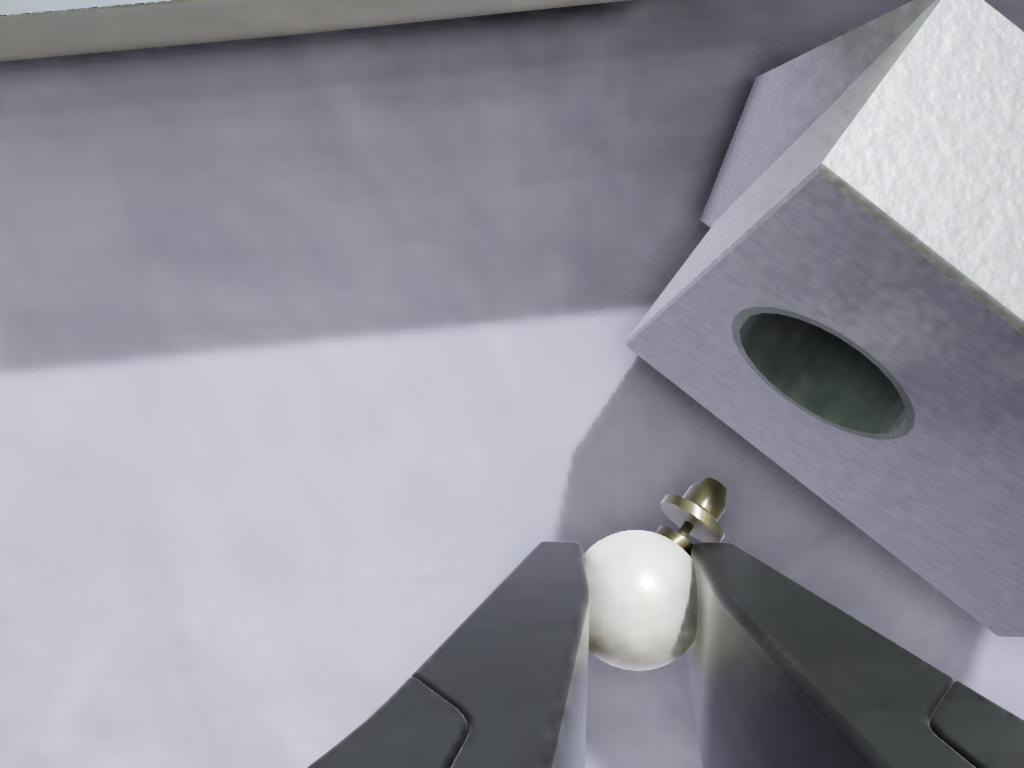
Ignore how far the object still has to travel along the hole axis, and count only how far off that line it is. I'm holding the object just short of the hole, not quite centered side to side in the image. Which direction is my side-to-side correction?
Rightward.
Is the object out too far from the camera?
Yes
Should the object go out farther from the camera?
No
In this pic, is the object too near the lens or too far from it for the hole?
Too far
